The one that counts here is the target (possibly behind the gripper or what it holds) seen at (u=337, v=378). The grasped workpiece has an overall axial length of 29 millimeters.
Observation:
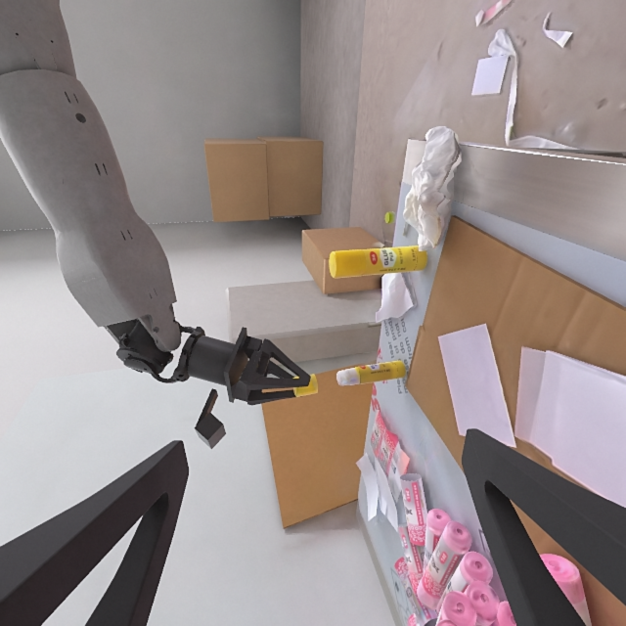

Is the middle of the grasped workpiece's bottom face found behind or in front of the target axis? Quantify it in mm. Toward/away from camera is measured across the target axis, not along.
Unclear from this view: somewhere between 4 mm in front and 18 mm behind. A closer look or another angle would help.
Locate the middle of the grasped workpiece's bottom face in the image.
(315, 383)
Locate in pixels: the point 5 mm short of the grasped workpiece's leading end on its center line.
(311, 384)
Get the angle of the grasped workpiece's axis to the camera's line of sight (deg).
78°
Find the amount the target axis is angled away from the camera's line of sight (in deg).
74°
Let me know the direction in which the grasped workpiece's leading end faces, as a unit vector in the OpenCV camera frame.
[0.96, -0.13, 0.23]
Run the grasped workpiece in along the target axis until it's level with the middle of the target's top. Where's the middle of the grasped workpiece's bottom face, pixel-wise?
(337, 379)
